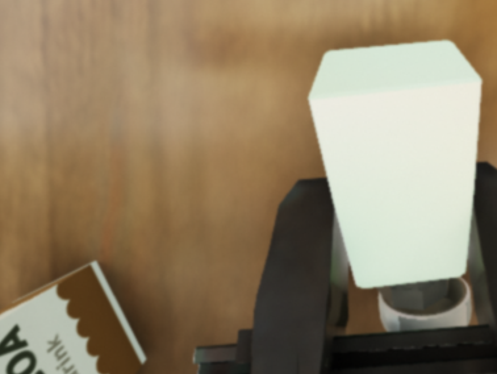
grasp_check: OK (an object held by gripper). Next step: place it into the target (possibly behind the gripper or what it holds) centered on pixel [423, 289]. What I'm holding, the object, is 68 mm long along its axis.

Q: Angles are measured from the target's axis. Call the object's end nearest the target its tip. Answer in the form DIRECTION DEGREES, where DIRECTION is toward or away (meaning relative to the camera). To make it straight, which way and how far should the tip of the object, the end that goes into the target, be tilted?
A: toward 15
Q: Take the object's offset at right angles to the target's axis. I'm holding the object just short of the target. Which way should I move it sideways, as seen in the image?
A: Right.
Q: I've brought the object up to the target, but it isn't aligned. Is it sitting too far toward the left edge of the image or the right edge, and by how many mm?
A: The left edge, 3 mm
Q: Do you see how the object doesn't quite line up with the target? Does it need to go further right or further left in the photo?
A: It needs to go further right.
